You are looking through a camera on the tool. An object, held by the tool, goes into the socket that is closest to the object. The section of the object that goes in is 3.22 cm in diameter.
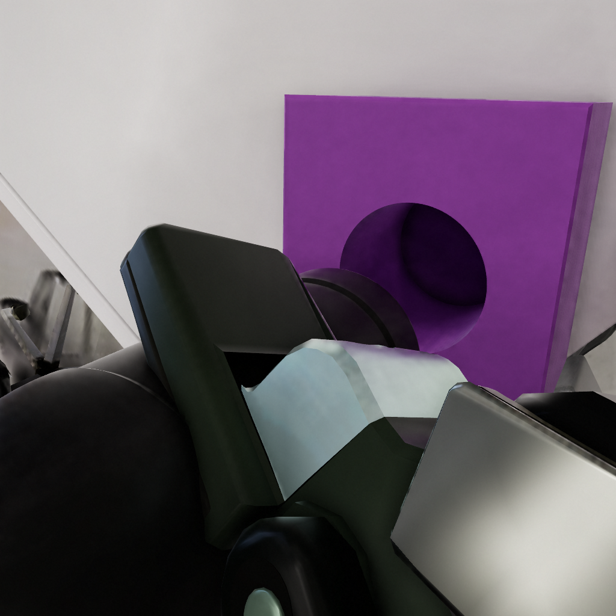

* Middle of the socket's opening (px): [408, 280]
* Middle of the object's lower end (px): [339, 351]
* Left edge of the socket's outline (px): [338, 270]
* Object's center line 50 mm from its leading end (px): [162, 482]
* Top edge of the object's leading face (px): [343, 267]
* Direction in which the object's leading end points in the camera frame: [0.44, -0.23, 0.87]
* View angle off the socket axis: 25°
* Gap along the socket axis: 2.5 cm
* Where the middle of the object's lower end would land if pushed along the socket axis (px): [391, 312]
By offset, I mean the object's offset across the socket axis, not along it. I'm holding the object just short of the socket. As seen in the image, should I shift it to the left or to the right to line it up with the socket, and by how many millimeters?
To the right, 4 mm
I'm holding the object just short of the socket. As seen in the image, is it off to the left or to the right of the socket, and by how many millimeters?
To the left, 4 mm
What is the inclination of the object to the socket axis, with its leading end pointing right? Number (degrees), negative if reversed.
-3
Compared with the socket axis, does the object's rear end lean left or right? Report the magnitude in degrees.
Right, 3°
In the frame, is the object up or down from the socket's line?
It's down from the line in the frame.
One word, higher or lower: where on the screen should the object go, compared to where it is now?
higher
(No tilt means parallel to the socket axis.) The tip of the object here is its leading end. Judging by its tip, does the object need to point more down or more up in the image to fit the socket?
up
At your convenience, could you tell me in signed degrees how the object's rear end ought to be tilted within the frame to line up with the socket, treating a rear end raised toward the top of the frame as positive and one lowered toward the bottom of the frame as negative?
-3°
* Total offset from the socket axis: 0.8 cm
